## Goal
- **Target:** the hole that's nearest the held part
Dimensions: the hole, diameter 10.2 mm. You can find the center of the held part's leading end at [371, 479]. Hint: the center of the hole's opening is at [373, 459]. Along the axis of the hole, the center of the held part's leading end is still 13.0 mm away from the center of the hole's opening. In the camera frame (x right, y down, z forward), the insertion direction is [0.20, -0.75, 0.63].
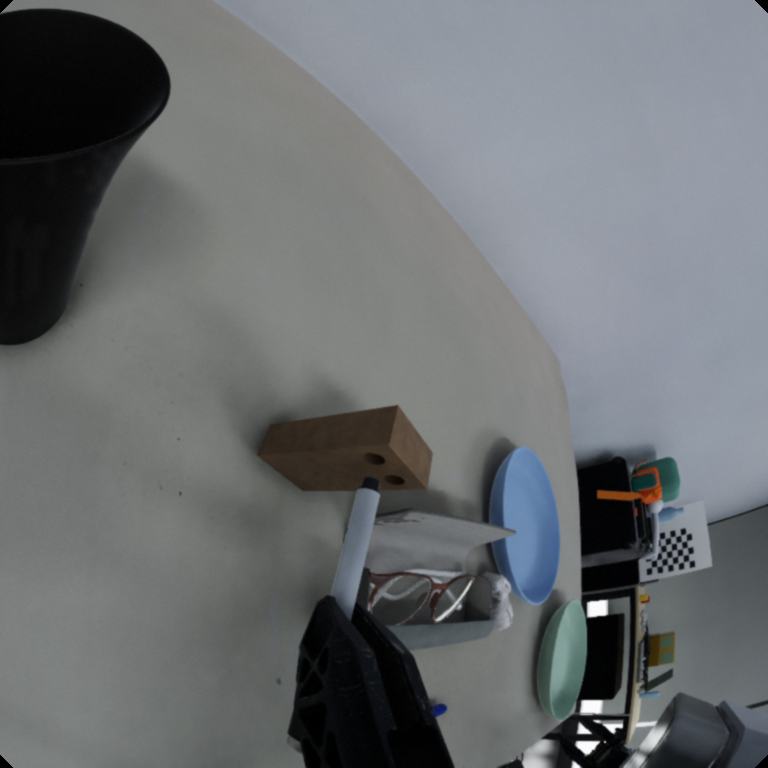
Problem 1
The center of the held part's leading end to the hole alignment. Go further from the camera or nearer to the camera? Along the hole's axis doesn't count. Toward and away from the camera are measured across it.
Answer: Further
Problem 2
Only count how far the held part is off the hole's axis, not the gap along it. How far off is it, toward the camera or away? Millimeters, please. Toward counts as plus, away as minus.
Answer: +6.7 mm
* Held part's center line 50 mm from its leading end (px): [342, 600]
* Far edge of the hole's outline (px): [372, 464]
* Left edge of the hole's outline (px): [362, 456]
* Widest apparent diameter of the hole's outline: 23 px
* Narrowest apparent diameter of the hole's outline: 10 px
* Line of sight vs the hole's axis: 62.9 degrees
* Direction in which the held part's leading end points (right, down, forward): [0.20, -0.77, 0.61]
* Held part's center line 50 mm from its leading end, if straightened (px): [342, 600]
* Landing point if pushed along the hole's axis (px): [378, 452]
